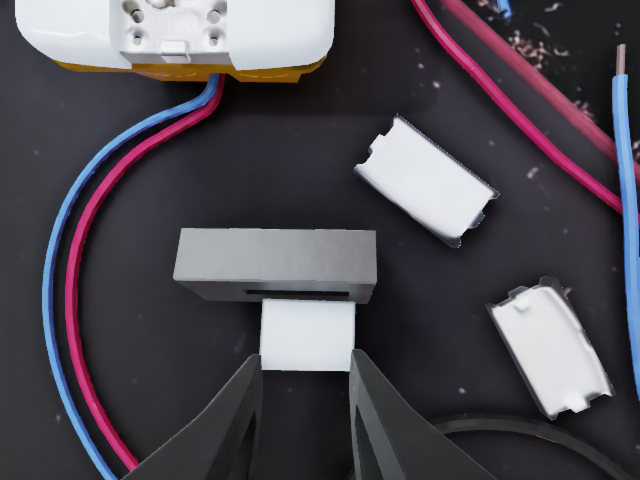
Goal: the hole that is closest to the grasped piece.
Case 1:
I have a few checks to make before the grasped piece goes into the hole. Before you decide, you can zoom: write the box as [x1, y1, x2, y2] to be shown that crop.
[160, 210, 410, 460]
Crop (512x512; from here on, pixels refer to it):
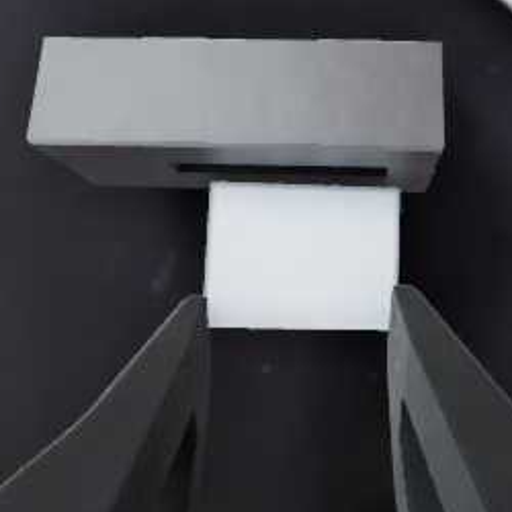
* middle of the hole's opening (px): (280, 169)
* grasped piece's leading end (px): (305, 185)
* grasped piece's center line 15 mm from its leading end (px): (301, 291)
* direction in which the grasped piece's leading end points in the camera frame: [0.04, -0.99, 0.14]
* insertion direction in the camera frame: [0.03, -0.93, 0.36]
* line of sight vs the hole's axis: 77°
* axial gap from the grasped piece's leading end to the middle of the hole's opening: 1.6 mm
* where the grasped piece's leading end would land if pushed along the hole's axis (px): (306, 174)
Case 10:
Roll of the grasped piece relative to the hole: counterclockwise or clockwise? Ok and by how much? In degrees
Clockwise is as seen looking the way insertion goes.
clockwise, 9°
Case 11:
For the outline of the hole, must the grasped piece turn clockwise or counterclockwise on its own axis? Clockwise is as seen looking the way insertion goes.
counterclockwise
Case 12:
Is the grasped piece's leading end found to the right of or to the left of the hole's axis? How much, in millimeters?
right, 3.8 mm
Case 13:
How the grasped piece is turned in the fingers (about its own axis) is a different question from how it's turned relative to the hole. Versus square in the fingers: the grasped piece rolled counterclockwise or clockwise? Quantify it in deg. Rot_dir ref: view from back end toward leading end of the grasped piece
clockwise, 5°
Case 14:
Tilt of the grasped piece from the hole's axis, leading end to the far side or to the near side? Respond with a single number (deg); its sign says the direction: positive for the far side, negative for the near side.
-13
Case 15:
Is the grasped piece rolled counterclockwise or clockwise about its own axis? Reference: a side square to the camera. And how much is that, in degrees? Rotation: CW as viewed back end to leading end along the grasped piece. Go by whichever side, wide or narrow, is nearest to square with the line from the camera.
clockwise, 5°
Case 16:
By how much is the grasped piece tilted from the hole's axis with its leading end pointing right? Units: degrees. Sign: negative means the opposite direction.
0
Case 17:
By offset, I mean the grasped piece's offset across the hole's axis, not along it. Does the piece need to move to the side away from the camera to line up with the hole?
No
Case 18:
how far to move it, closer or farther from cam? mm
closer, 2.2 mm
